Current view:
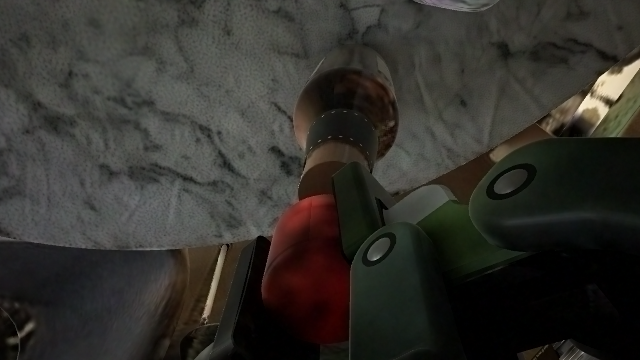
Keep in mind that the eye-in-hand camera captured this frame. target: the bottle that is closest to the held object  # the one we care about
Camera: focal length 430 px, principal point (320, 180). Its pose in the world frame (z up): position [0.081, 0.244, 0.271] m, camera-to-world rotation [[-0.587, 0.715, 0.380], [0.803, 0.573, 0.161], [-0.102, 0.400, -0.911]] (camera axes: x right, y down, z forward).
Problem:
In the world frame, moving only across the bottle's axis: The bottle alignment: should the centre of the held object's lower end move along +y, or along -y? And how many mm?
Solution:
0.3 mm -y
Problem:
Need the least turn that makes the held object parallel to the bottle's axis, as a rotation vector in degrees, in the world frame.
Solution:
[6, 4, 0]
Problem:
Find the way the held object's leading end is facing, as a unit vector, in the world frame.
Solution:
[0.06, -0.10, -0.99]
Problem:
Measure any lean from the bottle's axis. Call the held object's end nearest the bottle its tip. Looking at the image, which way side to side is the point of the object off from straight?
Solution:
Left
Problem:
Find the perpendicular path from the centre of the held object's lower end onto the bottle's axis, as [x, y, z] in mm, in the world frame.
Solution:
[0.3, -0.3, 0.0]
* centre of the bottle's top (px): (333, 194)
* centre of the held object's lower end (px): (327, 242)
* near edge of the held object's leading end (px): (335, 194)
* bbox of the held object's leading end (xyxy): [272, 194, 380, 286]
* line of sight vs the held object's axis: 32.4 degrees
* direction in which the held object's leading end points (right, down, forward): [-0.01, -0.41, 0.91]
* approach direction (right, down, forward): [0.10, -0.40, 0.91]
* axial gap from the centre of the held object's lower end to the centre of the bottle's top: 26.4 mm
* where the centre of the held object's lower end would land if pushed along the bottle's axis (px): (334, 194)
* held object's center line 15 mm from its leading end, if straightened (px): (320, 281)
